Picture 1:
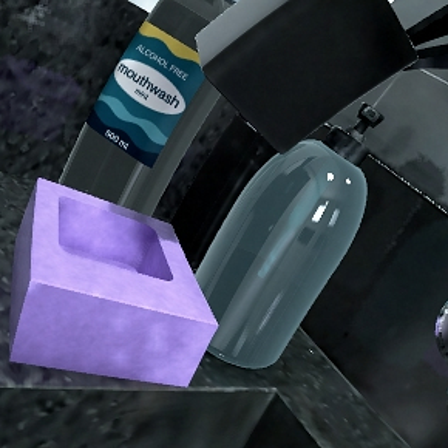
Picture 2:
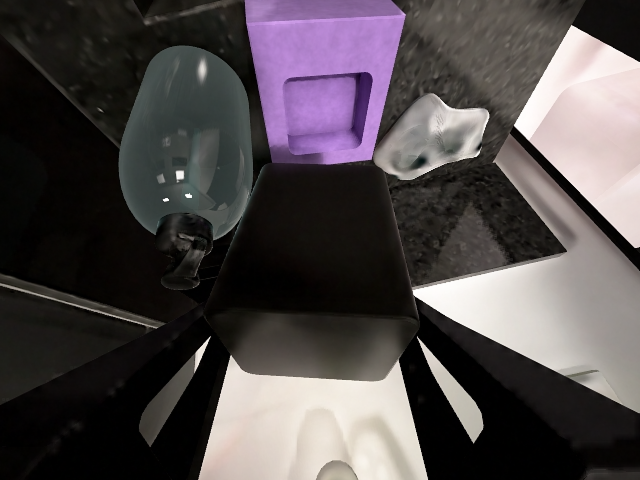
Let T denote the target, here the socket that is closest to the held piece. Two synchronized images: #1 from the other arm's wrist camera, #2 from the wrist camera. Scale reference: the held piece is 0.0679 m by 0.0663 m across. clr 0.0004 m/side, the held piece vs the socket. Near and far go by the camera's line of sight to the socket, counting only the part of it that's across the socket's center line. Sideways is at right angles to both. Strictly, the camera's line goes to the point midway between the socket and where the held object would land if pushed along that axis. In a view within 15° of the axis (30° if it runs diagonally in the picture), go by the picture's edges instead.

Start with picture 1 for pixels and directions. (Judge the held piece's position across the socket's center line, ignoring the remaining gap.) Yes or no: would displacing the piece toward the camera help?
Yes
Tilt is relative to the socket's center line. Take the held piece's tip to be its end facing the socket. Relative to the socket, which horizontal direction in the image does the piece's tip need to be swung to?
Right
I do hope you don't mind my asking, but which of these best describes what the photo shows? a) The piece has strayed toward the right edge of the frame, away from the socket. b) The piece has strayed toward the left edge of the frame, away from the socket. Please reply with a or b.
a
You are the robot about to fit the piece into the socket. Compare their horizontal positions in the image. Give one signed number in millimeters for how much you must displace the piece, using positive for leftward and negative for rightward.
+21.3 mm
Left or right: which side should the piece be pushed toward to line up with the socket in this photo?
left
